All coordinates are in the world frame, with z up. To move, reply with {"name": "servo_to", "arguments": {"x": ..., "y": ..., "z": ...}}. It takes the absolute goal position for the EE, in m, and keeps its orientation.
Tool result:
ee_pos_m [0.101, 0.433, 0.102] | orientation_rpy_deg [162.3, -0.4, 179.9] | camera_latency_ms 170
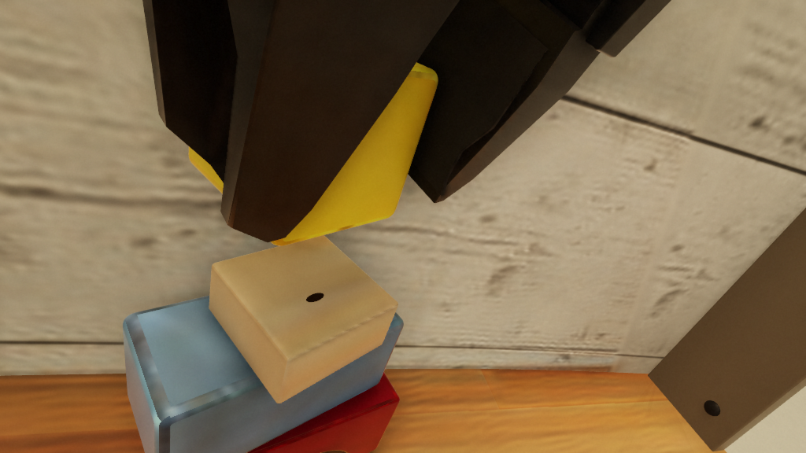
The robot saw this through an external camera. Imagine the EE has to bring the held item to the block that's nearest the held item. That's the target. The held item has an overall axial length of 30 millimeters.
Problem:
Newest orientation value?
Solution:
[162.3, -0.4, 179.9]
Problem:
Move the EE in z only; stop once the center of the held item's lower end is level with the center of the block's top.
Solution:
{"name": "servo_to", "arguments": {"x": 0.101, "y": 0.433, "z": 0.082}}
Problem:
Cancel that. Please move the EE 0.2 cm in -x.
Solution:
{"name": "servo_to", "arguments": {"x": 0.099, "y": 0.433, "z": 0.102}}
